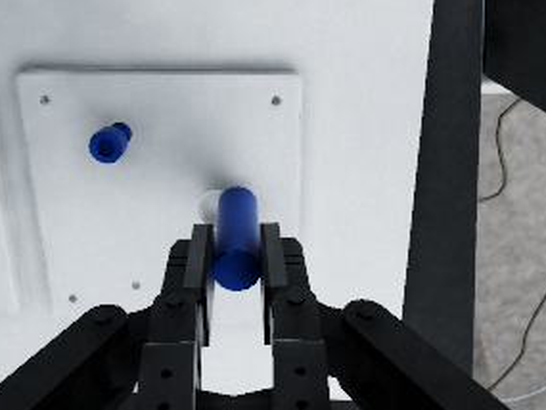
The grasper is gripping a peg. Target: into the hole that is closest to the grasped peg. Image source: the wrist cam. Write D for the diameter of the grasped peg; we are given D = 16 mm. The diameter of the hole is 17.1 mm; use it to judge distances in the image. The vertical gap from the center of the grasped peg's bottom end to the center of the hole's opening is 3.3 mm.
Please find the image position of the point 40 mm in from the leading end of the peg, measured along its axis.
(236, 256)

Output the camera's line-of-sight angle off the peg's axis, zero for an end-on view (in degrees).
27 degrees

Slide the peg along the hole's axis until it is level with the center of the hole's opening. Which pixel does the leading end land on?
(238, 200)

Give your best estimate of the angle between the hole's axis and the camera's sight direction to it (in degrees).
25 degrees

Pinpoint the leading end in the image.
(237, 204)

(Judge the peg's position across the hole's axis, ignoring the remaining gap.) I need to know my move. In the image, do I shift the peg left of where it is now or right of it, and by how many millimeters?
Left of it, 7 mm

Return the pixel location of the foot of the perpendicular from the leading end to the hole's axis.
(216, 212)

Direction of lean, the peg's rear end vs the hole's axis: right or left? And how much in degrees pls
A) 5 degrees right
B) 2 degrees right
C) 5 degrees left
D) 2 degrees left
A

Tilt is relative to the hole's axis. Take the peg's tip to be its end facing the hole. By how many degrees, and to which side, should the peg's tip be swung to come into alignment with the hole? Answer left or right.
5 degrees, right

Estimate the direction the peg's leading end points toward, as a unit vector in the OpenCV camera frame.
[-0.02, -0.41, 0.91]

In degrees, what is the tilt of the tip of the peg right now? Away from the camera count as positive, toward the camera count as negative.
-2°

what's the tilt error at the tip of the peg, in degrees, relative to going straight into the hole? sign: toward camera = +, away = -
+2°

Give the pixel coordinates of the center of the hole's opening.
(217, 209)

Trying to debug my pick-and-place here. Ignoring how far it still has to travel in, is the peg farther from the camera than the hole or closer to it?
Closer

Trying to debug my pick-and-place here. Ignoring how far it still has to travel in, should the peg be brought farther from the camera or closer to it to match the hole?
Farther
